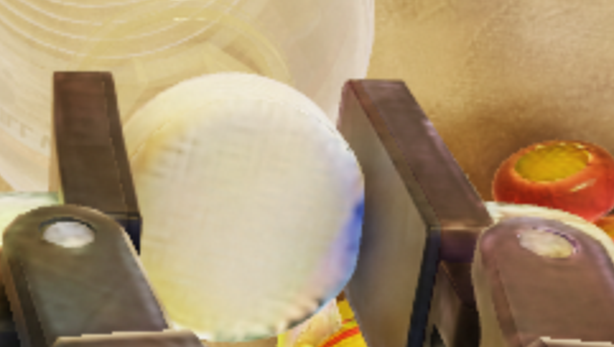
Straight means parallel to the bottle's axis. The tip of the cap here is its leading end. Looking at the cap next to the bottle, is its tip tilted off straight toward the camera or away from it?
Its tip is tilted off away from the camera.

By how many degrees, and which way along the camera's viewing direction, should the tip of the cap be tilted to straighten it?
9° toward the camera

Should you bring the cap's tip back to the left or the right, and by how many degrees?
The right, 3°

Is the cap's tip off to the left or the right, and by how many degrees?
The left, 3°

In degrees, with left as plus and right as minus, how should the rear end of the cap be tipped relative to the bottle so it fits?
+3°

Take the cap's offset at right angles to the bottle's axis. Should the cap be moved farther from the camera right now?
No

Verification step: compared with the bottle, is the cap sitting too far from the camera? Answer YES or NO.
YES

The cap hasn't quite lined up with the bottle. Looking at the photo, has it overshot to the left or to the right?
It has overshot to the right.

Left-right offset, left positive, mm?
-2.4 mm

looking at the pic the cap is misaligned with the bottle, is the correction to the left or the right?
to the left
